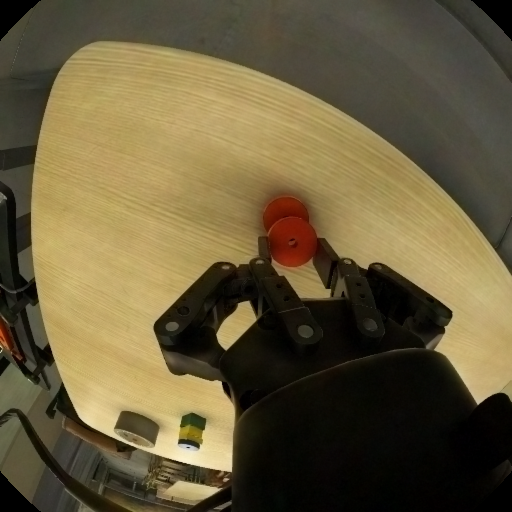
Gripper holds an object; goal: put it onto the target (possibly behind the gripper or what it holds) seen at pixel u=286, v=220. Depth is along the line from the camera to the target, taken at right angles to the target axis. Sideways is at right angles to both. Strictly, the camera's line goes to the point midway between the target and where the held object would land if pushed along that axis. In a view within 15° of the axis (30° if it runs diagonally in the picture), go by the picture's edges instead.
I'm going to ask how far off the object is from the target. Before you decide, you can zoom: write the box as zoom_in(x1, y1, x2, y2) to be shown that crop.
zoom_in(210, 190, 330, 310)
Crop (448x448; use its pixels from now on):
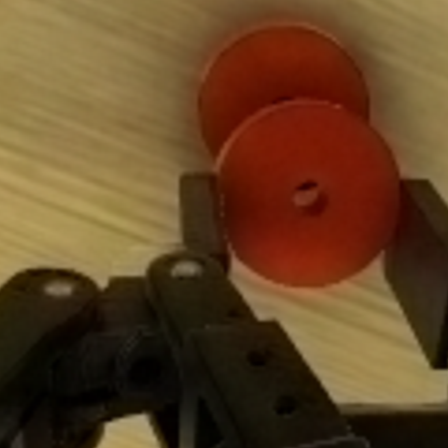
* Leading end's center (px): [302, 189]
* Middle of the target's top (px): [284, 113]
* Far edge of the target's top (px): [314, 190]
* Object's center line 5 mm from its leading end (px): [306, 193]
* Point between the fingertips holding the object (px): [300, 217]
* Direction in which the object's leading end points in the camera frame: [-0.02, -0.25, 0.97]
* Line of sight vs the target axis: 17.0°
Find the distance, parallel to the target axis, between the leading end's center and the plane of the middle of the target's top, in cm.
Unclear at this size: about 0 to 1.6 cm. A closer look would help.
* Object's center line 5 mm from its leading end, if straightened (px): [305, 198]
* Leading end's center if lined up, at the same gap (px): [290, 127]
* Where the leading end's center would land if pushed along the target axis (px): [296, 171]
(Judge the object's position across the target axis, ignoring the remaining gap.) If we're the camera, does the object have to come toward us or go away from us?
toward us
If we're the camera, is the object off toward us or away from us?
away from us
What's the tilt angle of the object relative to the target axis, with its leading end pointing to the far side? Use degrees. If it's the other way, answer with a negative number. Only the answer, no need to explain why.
8.5
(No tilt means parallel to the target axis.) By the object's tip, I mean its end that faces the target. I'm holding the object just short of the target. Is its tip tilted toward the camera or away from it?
Away from the camera.
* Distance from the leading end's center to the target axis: 1.3 cm
